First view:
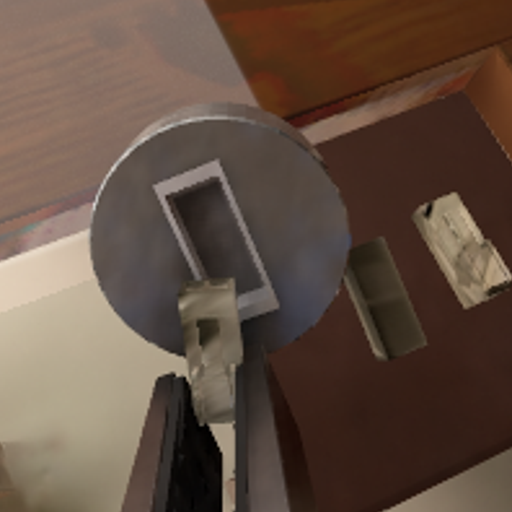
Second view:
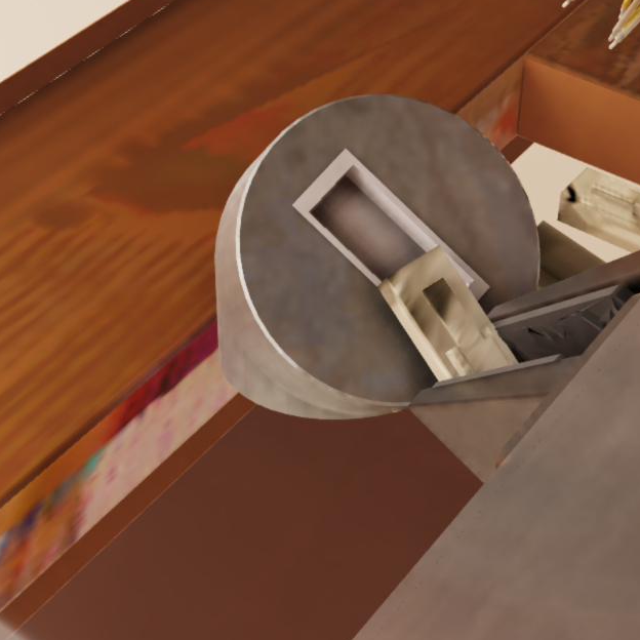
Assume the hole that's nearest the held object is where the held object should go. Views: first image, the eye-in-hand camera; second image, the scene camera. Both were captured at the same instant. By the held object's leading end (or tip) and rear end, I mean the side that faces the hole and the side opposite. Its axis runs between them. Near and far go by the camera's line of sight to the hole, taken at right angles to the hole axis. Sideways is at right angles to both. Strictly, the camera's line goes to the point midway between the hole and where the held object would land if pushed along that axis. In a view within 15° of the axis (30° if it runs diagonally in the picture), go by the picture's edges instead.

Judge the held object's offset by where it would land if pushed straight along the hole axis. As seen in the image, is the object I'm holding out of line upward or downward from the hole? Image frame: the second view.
downward
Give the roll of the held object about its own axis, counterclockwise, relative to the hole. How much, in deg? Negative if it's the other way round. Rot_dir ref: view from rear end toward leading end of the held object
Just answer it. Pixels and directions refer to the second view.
-15
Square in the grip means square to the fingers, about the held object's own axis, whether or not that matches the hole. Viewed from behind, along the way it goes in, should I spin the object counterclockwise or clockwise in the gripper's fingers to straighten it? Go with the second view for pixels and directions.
counterclockwise
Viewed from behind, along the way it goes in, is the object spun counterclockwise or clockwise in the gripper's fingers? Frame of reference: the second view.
clockwise
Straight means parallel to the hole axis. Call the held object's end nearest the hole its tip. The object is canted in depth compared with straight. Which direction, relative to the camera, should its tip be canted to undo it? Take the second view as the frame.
Toward the camera
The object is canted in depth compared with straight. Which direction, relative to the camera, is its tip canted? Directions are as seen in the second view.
Away from the camera
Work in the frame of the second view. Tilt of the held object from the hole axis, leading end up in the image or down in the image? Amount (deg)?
5° down
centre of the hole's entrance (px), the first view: [218, 248]
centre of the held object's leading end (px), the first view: [216, 342]
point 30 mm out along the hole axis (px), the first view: [213, 312]
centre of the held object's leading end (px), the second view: [448, 340]
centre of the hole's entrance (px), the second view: [391, 246]
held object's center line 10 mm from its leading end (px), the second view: [464, 329]
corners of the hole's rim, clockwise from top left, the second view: [353, 164], [473, 279], [431, 329], [308, 212]
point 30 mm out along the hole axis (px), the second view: [448, 211]
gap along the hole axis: 6.5 mm
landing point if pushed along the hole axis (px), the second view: [436, 345]
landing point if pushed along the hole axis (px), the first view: [217, 328]
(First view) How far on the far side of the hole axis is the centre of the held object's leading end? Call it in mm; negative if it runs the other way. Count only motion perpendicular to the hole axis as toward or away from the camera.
18.6
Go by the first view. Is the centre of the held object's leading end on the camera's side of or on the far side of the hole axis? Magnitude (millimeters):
18.6 mm to the far side
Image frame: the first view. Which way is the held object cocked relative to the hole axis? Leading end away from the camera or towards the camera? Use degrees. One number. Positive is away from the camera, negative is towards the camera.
5
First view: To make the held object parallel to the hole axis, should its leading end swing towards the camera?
yes
